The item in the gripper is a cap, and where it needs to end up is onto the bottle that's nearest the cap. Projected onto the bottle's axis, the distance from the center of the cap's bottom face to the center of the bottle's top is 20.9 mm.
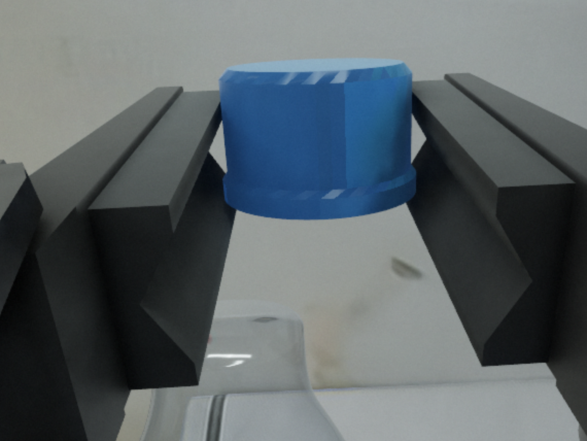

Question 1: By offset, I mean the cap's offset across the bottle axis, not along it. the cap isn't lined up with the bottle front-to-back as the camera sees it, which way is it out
back, away from the camera
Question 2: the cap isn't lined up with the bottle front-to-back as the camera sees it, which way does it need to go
forward, toward the camera
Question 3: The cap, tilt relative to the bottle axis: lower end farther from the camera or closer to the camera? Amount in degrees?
3 deg farther
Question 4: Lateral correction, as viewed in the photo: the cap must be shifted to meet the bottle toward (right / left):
Left
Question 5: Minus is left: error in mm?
17.5 mm
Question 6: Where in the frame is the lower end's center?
[320, 190]
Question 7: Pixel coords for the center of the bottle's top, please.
[226, 328]
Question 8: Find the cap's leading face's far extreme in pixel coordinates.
[312, 169]
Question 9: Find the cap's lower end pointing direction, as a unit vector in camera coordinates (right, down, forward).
[0.03, 0.93, 0.37]
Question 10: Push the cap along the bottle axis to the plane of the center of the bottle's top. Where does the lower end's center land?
[324, 302]
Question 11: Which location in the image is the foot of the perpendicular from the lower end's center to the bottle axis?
[214, 207]
